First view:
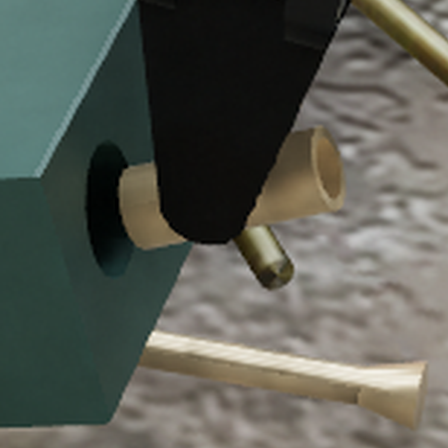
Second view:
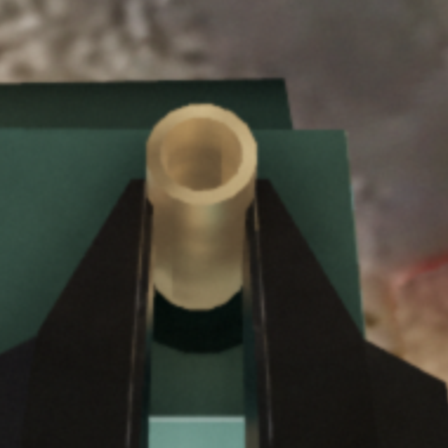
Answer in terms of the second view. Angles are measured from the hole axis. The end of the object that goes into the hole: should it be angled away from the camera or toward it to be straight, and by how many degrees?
Toward the camera, 8.6°
